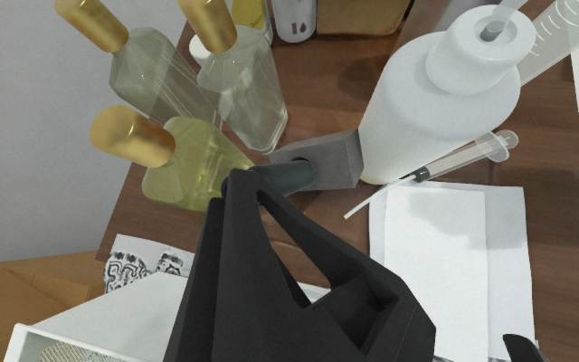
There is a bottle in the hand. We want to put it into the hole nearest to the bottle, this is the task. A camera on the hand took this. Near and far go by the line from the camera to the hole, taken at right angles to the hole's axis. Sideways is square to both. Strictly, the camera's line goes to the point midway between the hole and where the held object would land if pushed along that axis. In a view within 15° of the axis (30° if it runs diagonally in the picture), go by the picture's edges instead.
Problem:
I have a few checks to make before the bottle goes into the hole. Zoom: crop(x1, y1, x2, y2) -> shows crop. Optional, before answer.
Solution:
crop(240, 130, 340, 230)
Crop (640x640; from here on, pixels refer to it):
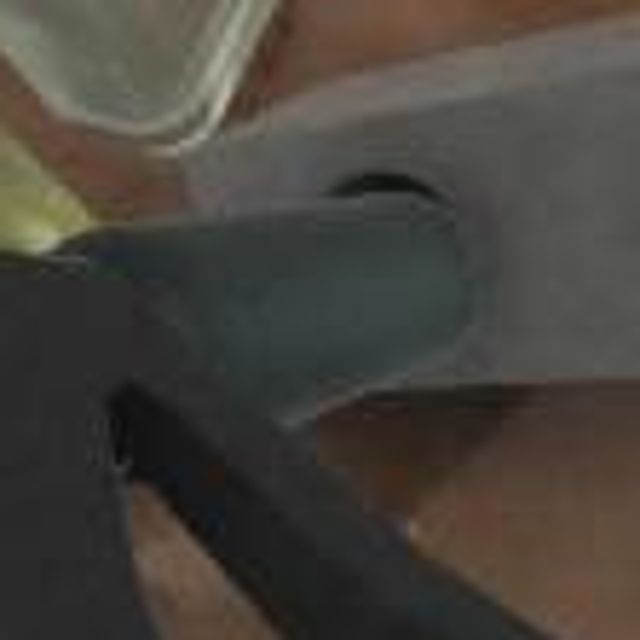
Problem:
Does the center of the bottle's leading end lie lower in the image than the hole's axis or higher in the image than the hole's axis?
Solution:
lower
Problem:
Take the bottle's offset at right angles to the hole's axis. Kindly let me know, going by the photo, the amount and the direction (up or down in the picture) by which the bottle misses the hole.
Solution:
Down, 3.5 mm
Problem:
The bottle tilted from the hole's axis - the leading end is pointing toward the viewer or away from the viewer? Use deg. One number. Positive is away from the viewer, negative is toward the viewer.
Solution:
9
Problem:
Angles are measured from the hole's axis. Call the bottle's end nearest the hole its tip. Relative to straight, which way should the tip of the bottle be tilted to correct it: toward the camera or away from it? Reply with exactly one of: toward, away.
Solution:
toward
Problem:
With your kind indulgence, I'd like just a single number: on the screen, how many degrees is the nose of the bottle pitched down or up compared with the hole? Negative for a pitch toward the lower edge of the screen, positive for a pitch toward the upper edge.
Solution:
-11°
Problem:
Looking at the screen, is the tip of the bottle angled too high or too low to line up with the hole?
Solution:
Too low
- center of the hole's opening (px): (387, 261)
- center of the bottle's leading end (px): (404, 280)
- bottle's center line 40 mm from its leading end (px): (244, 323)
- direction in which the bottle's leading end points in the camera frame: [0.49, -0.14, 0.86]
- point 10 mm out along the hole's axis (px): (354, 287)
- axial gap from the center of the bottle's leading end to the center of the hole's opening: 2.6 mm
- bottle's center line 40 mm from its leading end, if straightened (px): (250, 412)
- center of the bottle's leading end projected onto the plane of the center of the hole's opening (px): (411, 273)
